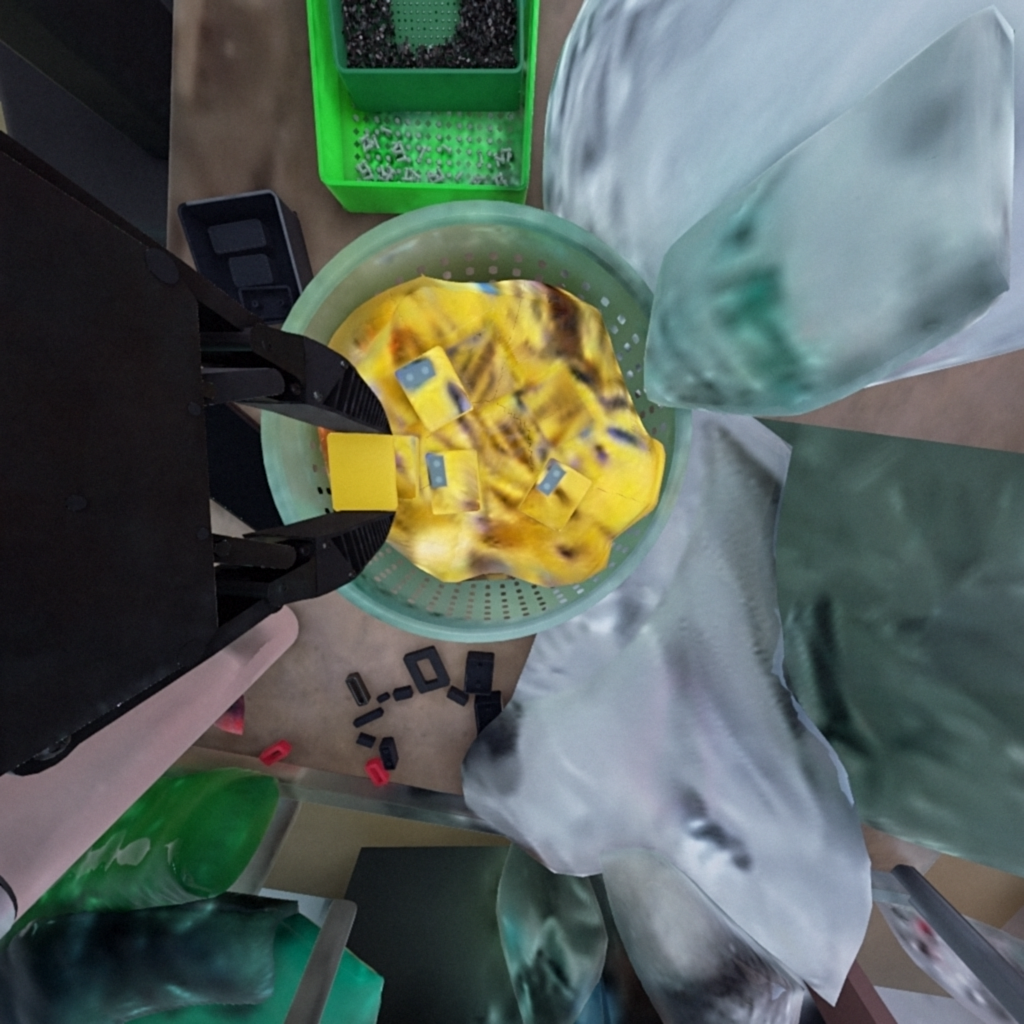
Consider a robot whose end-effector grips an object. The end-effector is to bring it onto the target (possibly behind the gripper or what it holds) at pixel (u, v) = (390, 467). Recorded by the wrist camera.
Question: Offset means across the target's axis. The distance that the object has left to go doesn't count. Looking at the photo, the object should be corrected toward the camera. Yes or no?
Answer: Yes

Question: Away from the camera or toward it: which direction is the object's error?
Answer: Away from the camera.

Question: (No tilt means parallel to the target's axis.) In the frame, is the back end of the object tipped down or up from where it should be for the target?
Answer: up

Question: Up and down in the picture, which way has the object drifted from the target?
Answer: Up

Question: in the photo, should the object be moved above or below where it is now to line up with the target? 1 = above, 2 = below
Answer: 2

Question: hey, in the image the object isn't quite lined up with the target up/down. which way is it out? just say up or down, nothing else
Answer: up

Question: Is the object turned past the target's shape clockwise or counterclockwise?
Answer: counterclockwise

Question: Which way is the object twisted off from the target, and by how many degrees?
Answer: Counterclockwise, 4°

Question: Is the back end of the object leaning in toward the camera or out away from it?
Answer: toward

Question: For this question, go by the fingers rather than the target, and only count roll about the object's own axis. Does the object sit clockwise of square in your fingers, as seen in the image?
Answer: No

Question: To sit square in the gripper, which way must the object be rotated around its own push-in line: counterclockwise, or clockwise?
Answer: It must be rotated clockwise, by 2 degrees.

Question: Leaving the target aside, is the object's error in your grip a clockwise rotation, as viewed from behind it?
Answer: No
